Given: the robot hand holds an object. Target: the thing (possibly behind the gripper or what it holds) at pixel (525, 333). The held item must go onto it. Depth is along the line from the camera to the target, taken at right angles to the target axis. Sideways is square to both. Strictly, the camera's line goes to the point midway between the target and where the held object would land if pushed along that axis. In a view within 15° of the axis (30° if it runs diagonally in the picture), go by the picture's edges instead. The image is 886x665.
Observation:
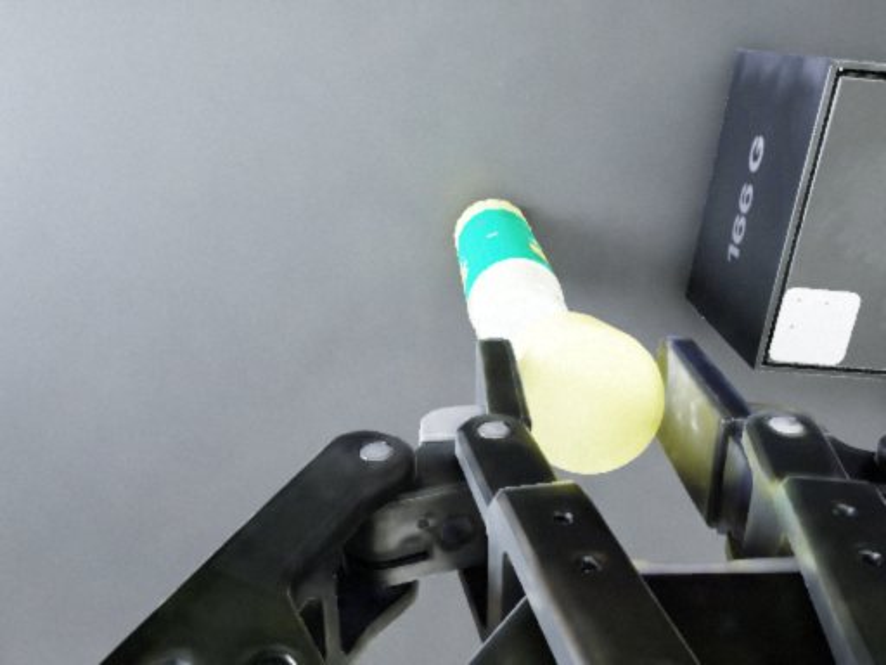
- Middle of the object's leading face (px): (566, 377)
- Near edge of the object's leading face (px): (542, 317)
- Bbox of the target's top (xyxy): [481, 291, 570, 374]
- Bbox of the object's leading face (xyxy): [501, 312, 631, 441]
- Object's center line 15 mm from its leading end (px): (578, 389)
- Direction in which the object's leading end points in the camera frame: [-0.02, -0.11, 0.99]
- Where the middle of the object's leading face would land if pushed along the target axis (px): (542, 319)
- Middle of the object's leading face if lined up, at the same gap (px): (546, 394)
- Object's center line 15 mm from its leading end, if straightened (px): (578, 405)

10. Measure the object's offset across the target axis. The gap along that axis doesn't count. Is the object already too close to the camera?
Yes

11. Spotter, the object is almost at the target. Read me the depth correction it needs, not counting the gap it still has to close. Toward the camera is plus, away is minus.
-2.4 mm

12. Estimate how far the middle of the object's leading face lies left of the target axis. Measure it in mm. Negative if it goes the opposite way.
-5.7

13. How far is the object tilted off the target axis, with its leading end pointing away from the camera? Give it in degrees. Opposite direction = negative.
14

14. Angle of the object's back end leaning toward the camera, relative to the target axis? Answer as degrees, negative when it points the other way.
14
